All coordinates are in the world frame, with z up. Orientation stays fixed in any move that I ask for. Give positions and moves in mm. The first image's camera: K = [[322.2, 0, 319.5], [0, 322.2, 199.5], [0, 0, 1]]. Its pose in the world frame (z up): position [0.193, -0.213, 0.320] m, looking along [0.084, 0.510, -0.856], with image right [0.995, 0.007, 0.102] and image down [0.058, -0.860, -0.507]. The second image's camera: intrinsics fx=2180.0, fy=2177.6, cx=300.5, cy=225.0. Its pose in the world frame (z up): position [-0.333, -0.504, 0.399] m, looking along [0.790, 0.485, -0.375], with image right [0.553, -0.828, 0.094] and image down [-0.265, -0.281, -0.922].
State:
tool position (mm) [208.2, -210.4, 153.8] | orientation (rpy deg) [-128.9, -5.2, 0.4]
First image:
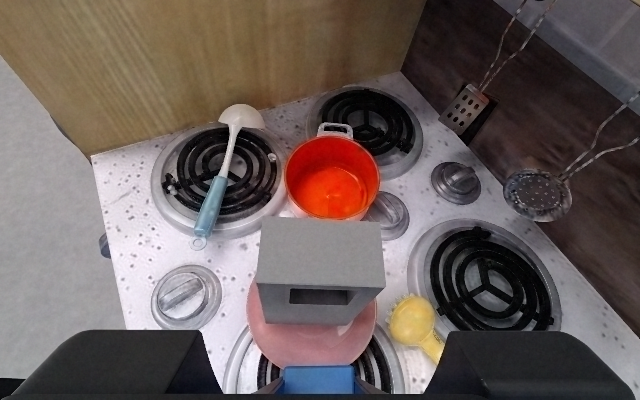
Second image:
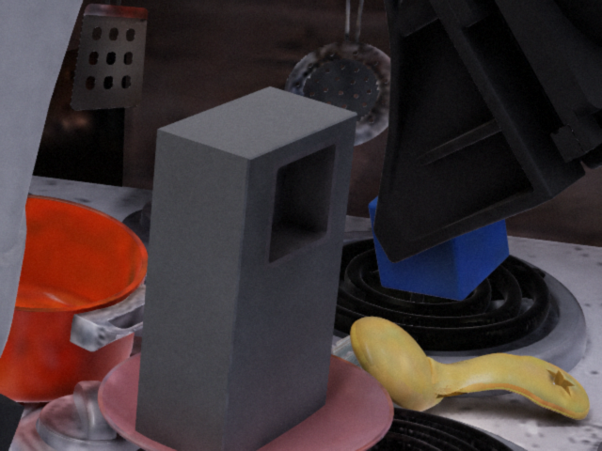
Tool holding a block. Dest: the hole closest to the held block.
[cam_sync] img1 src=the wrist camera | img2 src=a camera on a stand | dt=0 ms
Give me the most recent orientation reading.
[-128.9, -5.2, 0.4]
